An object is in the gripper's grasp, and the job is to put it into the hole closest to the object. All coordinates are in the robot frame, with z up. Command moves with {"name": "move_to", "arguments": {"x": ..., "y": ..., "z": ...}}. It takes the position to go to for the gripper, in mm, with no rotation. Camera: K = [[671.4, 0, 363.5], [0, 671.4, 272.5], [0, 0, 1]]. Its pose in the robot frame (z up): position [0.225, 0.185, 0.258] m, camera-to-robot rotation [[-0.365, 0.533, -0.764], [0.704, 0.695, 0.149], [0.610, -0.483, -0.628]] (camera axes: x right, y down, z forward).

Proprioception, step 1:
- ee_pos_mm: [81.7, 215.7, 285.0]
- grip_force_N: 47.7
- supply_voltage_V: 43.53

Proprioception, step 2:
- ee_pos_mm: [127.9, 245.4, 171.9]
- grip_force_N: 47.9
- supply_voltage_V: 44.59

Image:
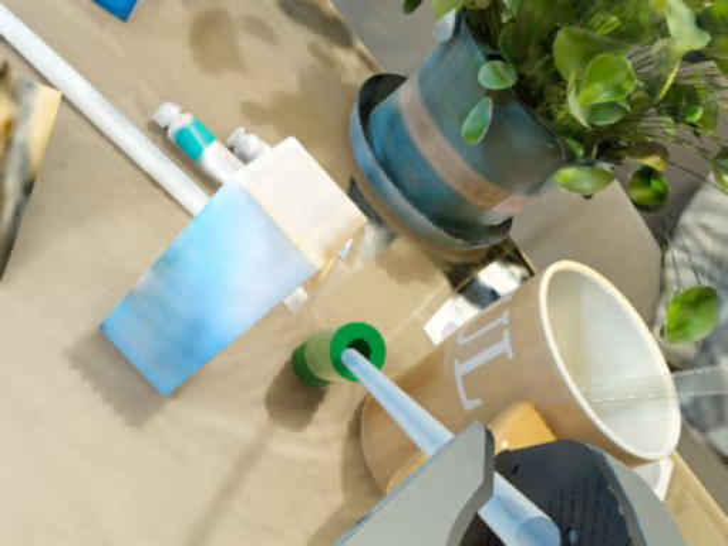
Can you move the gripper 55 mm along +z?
{"name": "move_to", "arguments": {"x": 127.9, "y": 245.4, "z": 226.9}}

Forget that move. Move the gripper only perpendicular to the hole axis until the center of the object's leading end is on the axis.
{"name": "move_to", "arguments": {"x": 123.1, "y": 247.8, "z": 174.8}}

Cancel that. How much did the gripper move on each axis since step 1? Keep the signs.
[46.2, 29.7, -113.1]
